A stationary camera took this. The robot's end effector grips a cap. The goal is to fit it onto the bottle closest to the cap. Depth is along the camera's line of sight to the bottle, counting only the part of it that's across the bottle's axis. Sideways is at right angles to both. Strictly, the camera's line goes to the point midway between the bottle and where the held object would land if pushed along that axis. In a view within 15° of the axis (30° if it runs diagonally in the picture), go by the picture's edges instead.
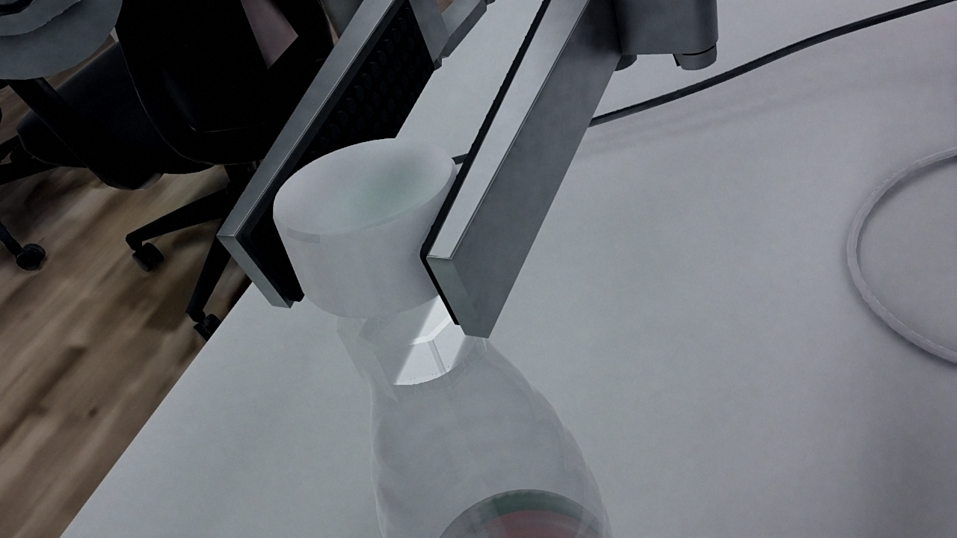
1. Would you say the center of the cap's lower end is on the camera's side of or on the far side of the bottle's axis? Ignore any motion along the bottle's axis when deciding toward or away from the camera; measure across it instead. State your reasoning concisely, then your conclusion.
Lower end at (389, 265), bottle at (402, 295)
Gap along the axis ≈ 6.4 mm
Pushed straight on, it lands at (399, 288)
Its miss has a component of 7.9 px away from the camera
Scale that way ≈ 3.42 px/mm
Offset = 7.9 / 3.42 = 2.3 mm
So: Far side
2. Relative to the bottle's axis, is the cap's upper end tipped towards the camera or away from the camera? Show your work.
If it were straight, the cap would be seen about 50° from end-on
It's seen about 56° from end-on
Its upper end leans 56 - 50 = 6° away from the camera, so its lower end points towards the camera
So: Away
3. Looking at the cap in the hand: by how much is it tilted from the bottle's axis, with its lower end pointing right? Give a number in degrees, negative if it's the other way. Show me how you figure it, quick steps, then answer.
Lower end at (389, 265)
10 mm back along its center line: (375, 221)
If it were straight, that would be at (372, 226)
The difference has a component of 4.5 px right
At about 5.53 px/mm, that's 4.5 / 5.53 = 0.8 mm
Its upper end leans asin(0.8 / 10) = 5° that way, so its lower end points left
So: -5
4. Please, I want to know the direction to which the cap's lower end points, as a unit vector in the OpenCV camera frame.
[0.19, 0.79, 0.58]
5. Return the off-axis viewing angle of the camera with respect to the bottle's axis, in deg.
48°
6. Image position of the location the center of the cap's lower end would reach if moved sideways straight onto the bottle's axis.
(392, 272)
